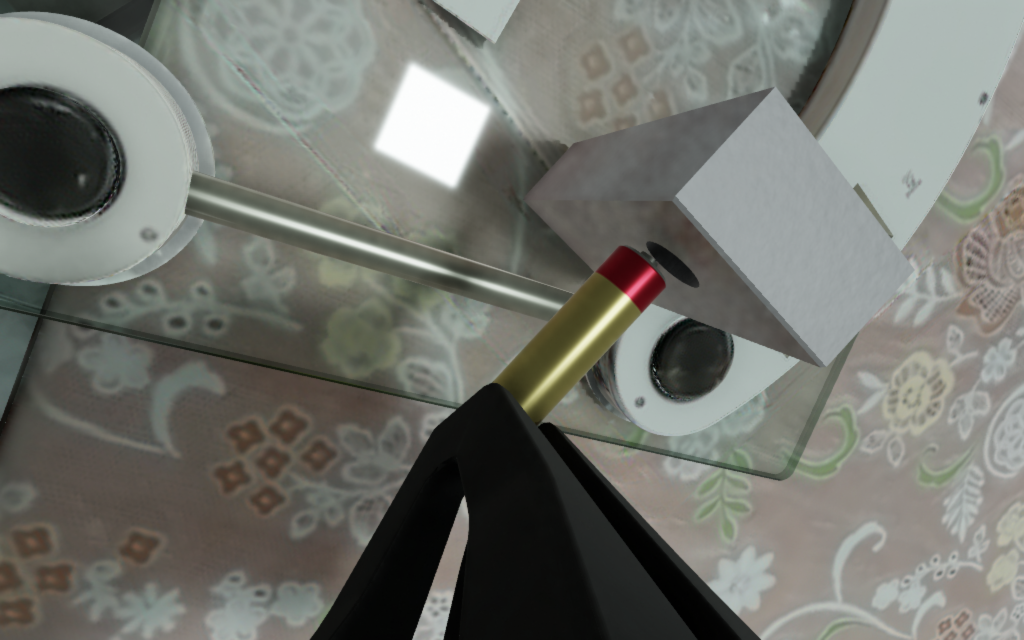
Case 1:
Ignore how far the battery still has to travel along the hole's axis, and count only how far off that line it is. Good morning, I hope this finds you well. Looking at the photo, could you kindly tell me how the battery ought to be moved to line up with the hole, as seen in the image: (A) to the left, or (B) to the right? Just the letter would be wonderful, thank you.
B
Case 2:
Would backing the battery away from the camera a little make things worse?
No
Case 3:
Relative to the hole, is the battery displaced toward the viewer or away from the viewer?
Toward the viewer
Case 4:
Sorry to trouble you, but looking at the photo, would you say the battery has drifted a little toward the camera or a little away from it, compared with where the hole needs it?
toward
